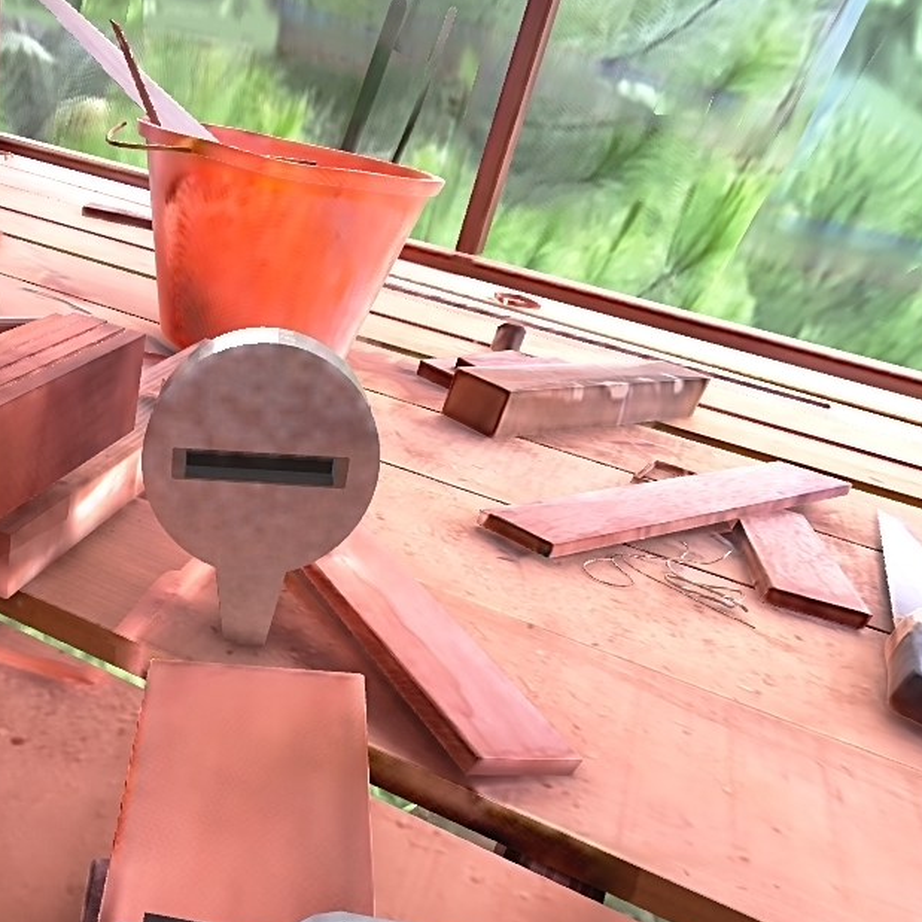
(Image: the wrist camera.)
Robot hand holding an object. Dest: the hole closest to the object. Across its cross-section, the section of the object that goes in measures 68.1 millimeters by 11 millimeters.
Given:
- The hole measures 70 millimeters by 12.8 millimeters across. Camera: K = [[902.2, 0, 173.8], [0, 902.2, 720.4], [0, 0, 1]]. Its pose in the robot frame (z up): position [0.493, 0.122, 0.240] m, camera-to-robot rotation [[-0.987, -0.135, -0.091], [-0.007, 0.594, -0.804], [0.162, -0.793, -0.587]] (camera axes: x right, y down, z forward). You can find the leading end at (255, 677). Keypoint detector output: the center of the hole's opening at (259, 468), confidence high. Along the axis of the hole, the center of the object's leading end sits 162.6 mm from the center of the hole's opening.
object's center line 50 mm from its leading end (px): (250, 787)
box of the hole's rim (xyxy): [183, 450, 337, 486]
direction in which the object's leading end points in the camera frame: [0.10, -0.65, 0.75]
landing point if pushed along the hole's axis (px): (259, 489)
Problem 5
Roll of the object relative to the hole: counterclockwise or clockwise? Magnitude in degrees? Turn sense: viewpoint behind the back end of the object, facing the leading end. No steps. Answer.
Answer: 0 degrees
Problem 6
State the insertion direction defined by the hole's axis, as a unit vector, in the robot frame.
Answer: [-0.08, -1.00, 0.00]
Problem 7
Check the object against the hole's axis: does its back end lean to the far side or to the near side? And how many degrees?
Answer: far side, 5 degrees
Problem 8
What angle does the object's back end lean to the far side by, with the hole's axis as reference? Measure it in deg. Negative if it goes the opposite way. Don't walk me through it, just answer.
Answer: 5
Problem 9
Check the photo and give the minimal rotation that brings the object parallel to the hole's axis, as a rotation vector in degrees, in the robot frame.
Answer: [5, 0, 0]
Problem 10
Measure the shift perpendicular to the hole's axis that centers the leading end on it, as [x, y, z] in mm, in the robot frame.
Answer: [2.0, -0.2, 9.8]
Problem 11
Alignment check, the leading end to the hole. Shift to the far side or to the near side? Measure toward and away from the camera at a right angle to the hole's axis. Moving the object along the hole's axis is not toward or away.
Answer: near side
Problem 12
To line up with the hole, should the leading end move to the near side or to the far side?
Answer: near side
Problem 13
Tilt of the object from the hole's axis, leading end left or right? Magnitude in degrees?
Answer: right, 1 degree
